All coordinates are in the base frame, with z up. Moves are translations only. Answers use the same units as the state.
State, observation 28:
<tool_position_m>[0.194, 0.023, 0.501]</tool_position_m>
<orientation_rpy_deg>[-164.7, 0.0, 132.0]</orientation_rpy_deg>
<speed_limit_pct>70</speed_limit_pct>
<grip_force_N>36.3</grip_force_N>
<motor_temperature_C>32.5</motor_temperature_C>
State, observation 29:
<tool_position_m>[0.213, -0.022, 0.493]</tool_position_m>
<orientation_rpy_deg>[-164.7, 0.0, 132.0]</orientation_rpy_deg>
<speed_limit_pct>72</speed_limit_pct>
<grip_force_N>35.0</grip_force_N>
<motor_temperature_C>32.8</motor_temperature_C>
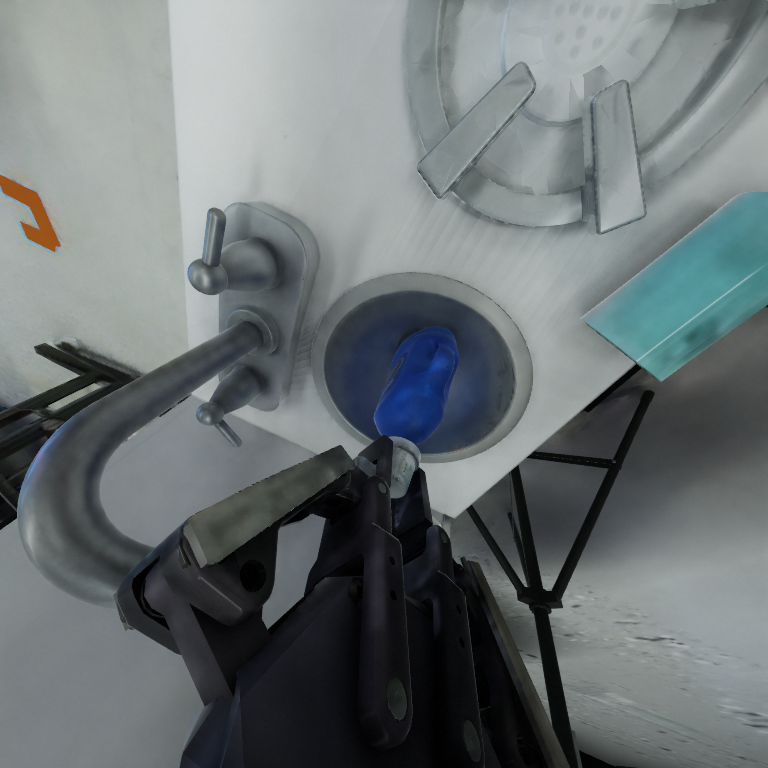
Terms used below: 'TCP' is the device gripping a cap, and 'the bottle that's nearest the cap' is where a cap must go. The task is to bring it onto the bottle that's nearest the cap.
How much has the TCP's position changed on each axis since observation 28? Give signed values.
[0.019, -0.045, -0.008]
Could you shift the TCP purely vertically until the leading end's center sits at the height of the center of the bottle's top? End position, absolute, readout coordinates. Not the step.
[0.213, -0.022, 0.481]
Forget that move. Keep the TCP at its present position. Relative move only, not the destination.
[0.000, 0.000, 0.000]
